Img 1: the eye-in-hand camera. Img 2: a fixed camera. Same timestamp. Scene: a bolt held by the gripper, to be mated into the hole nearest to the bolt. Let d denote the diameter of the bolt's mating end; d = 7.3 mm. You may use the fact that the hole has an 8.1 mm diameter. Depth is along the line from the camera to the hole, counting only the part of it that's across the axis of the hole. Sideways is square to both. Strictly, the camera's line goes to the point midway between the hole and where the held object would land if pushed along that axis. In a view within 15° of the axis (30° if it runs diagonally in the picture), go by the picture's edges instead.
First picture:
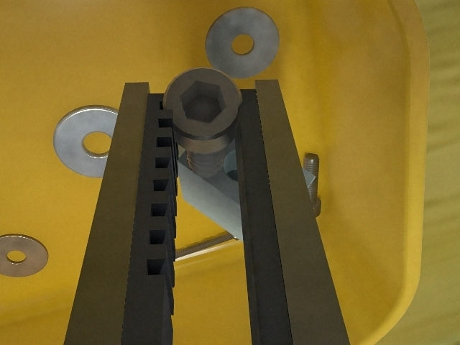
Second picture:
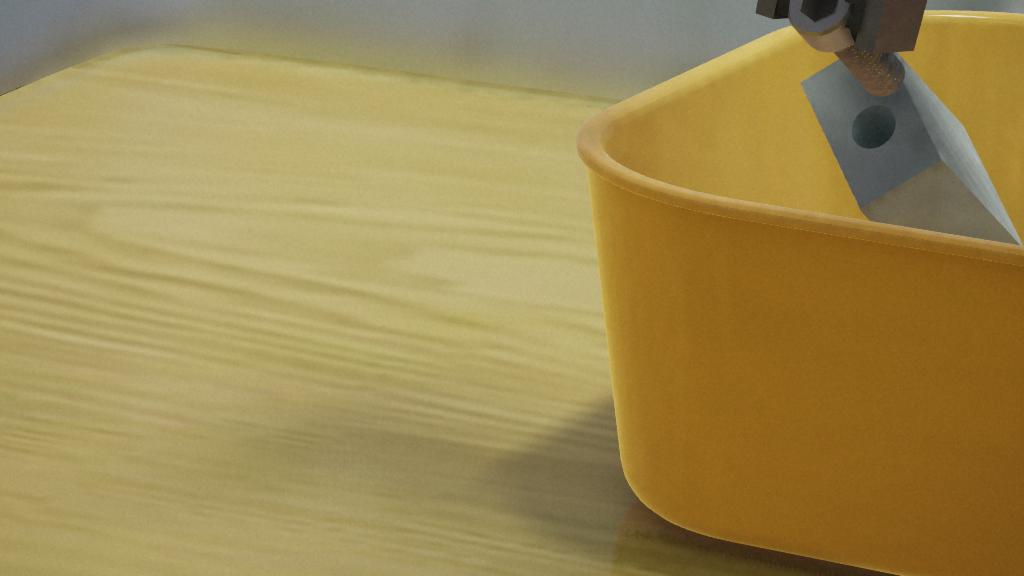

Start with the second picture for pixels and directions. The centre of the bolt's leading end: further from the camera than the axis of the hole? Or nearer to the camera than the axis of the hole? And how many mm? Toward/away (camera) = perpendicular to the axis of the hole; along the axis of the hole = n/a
5.9 mm nearer

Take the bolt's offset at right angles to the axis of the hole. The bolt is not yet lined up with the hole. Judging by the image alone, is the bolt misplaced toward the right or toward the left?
Toward the right

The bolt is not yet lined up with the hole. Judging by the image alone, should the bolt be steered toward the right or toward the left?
Toward the left

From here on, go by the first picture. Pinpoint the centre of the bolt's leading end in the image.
[206, 160]

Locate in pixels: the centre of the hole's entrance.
[240, 165]

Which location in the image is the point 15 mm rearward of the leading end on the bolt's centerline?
[204, 134]

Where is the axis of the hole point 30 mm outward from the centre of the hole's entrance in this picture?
[251, 115]

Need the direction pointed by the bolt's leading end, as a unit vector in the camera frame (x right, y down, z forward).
[-0.03, 0.27, 0.96]

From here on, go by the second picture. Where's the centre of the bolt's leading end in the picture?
[885, 77]

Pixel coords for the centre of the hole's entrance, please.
[873, 126]

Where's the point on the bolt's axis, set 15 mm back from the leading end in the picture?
[851, 39]

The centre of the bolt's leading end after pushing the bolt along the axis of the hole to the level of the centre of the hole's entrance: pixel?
[923, 119]

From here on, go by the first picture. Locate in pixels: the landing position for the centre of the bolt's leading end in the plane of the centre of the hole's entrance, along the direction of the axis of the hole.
[206, 182]

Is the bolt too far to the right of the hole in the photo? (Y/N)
N

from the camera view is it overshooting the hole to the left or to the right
to the left
